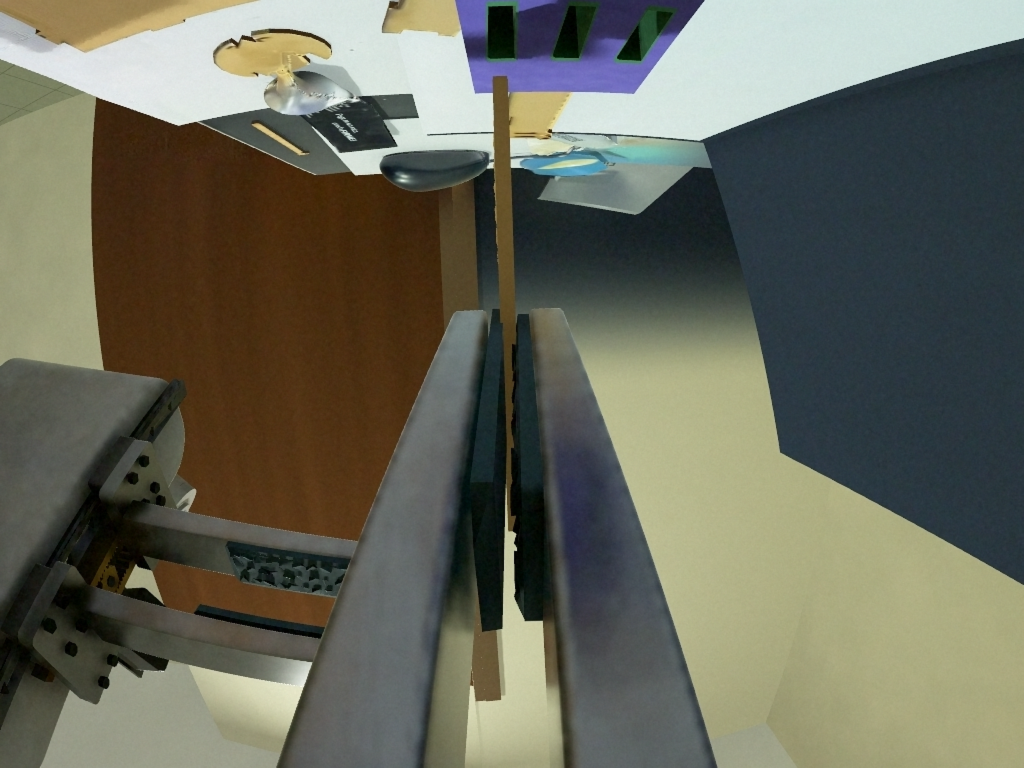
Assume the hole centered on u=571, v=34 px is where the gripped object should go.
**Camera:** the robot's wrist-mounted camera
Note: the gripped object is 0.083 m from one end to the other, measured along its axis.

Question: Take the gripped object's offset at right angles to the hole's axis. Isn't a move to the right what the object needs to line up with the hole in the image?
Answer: Yes
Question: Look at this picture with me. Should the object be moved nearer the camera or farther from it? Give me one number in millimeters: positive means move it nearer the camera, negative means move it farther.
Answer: +3.0 mm
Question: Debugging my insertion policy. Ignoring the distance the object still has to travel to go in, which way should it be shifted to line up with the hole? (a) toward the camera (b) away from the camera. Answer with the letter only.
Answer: a
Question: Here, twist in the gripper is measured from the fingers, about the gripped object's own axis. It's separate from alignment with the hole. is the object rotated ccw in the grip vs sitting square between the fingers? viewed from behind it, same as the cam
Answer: no
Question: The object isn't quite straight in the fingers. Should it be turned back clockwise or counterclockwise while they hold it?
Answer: It should be turned back counterclockwise, 2 degrees.
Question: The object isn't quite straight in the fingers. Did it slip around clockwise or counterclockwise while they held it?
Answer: It slipped around clockwise, 2 degrees.
